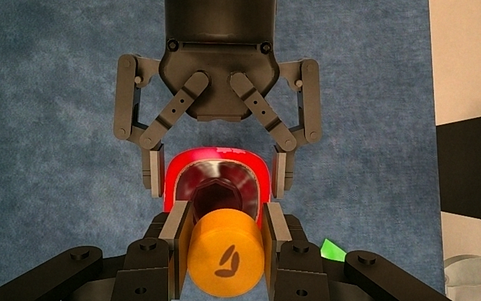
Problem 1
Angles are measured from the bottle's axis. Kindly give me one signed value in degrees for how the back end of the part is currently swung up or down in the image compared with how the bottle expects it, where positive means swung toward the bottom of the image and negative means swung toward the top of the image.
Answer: +17°
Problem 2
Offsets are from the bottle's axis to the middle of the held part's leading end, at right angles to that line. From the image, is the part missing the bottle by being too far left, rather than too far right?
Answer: No
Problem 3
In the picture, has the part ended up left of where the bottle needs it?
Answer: No
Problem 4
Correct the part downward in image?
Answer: No
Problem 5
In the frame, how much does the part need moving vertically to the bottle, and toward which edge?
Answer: 13.3 mm, toward the top edge
